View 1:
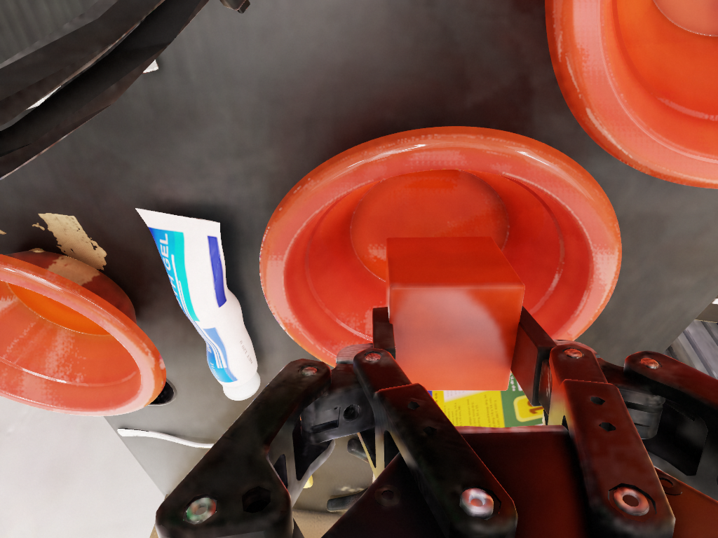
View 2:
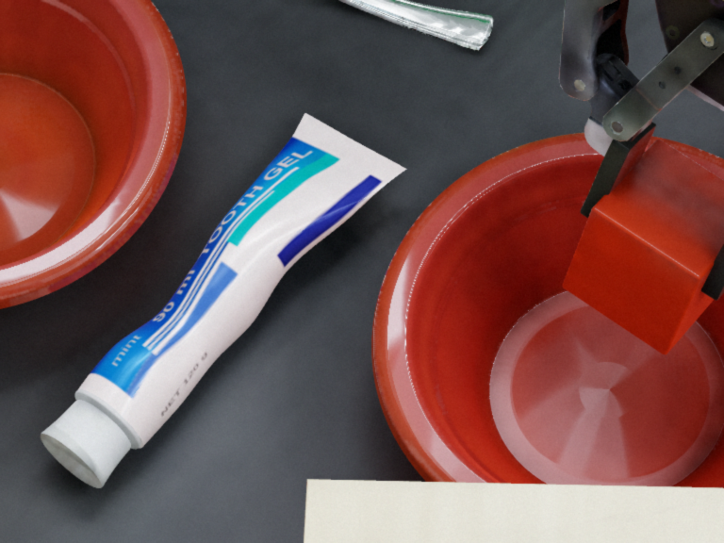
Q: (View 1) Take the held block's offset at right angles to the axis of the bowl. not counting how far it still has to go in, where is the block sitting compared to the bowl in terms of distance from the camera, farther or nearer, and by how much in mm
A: nearer, 19.4 mm

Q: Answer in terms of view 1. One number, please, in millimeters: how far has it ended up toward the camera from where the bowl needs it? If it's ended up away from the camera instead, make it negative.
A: +19.4 mm

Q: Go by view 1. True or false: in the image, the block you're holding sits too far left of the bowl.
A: False

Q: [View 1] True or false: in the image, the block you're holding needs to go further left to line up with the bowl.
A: True

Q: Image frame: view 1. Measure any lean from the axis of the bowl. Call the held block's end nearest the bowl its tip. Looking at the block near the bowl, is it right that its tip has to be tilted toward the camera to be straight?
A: Yes

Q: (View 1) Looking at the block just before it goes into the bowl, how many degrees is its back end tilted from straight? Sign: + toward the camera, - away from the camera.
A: +16.3°

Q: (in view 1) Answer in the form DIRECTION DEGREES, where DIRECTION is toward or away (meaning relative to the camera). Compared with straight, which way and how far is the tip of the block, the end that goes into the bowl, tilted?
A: away 16.3

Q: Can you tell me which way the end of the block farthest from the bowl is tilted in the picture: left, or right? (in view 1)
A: Right

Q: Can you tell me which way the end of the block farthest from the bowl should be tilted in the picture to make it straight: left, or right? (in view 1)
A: Left

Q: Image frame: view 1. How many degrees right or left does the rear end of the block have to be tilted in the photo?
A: 5.5° left.
